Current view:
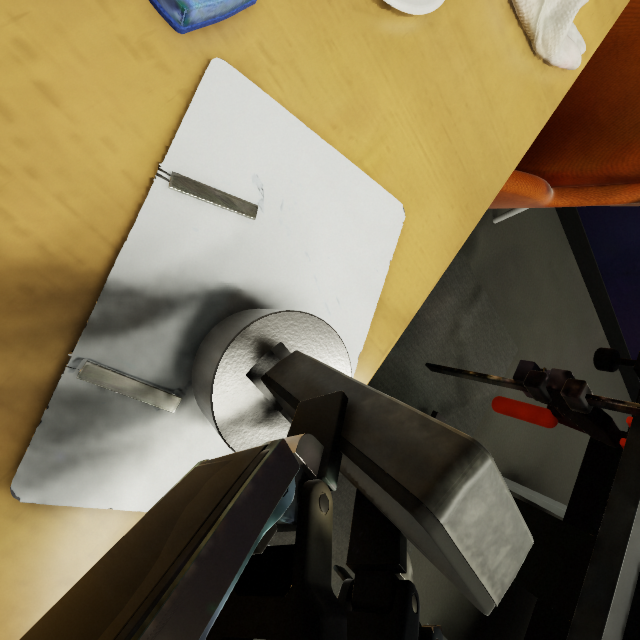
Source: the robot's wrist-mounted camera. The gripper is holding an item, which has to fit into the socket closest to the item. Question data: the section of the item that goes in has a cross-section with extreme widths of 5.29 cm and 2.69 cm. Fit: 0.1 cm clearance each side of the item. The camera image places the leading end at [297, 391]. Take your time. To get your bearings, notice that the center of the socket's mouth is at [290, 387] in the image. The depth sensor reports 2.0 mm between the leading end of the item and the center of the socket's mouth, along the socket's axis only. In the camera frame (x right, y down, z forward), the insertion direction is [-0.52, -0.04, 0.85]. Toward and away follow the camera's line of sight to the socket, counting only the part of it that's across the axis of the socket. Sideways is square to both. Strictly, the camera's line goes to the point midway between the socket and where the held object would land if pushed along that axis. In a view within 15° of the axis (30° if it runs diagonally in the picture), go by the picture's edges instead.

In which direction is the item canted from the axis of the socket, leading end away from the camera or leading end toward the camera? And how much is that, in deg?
Away, 1 degree

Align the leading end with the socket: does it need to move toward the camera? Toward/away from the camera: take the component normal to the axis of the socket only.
Yes

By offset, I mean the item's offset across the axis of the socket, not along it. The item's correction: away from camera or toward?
Toward the camera.

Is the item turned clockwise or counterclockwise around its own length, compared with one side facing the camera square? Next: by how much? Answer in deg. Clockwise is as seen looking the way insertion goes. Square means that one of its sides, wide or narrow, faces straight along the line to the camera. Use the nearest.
Clockwise, 14 degrees

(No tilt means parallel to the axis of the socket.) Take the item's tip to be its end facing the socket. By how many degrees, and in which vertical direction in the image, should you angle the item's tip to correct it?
5° down
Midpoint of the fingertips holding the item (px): [355, 439]
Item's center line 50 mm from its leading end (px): [339, 423]
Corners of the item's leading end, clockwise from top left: [259, 378], [293, 349], [331, 403], [301, 432]
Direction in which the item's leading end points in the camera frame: [-0.46, -0.12, 0.88]
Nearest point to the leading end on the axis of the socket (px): [291, 388]
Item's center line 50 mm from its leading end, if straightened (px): [345, 415]
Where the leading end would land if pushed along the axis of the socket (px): [296, 391]
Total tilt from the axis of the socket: 5 degrees
